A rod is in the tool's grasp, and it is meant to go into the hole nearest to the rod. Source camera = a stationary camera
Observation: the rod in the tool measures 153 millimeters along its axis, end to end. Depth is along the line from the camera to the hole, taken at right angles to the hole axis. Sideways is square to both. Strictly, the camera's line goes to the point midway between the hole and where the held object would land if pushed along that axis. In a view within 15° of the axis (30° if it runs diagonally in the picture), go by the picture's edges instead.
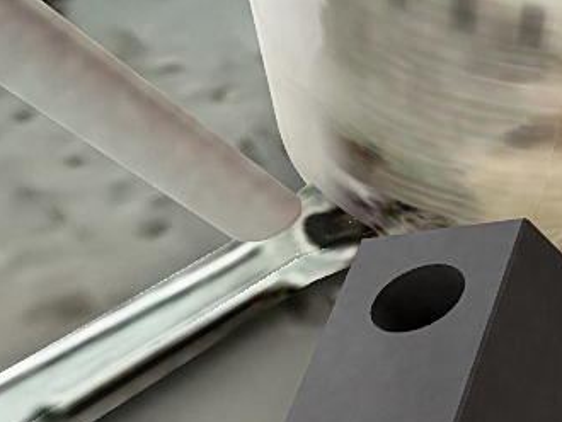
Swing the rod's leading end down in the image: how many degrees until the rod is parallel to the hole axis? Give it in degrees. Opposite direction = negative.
0

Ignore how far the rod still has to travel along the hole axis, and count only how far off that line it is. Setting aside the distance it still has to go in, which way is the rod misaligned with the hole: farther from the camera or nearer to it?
Farther

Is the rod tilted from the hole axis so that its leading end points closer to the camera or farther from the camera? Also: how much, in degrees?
Closer, 1°

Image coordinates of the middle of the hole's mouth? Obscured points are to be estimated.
(416, 297)

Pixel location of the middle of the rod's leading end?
(270, 221)

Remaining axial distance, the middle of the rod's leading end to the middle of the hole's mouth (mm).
21 mm

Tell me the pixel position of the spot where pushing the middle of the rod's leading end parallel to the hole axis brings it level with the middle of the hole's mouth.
(396, 310)

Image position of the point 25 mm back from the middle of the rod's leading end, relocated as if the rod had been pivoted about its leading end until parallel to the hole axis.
(49, 66)
